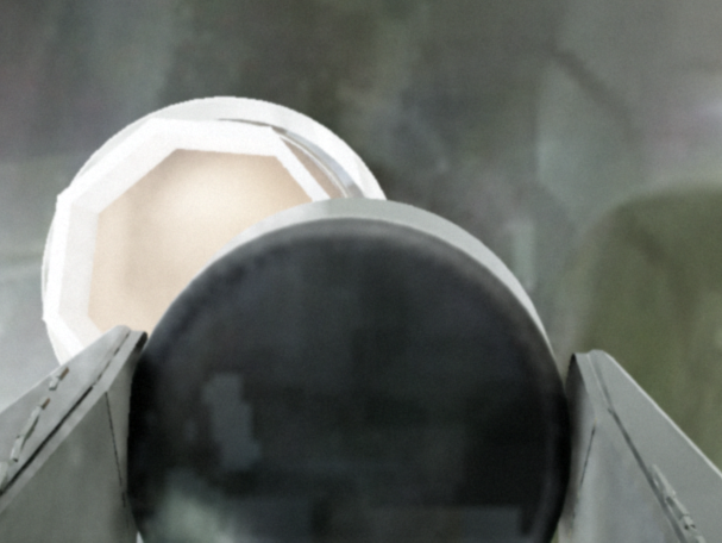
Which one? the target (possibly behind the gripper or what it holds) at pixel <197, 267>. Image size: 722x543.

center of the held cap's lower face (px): [354, 400]
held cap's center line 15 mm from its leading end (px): [347, 437]
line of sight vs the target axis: 6.7°
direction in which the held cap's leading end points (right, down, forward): [0.01, 0.05, 1.00]
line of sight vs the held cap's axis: 11.3°
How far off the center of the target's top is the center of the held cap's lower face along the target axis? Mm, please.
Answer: Can't tell exactly when looking along the axis: probably 0 to 18 mm. A look from the side would help.
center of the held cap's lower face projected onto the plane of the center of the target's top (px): [357, 395]
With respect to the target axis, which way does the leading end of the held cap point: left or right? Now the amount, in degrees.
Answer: right, 0.8°
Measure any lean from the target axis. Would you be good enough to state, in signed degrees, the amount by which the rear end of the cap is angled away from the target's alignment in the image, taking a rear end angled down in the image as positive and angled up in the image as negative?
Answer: +8.6°
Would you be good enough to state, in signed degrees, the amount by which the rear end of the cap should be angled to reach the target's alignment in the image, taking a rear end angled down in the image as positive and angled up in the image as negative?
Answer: -8.6°
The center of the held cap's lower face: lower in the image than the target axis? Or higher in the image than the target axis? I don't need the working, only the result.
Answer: lower
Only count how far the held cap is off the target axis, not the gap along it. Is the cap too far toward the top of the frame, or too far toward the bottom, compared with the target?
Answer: Too far toward the bottom
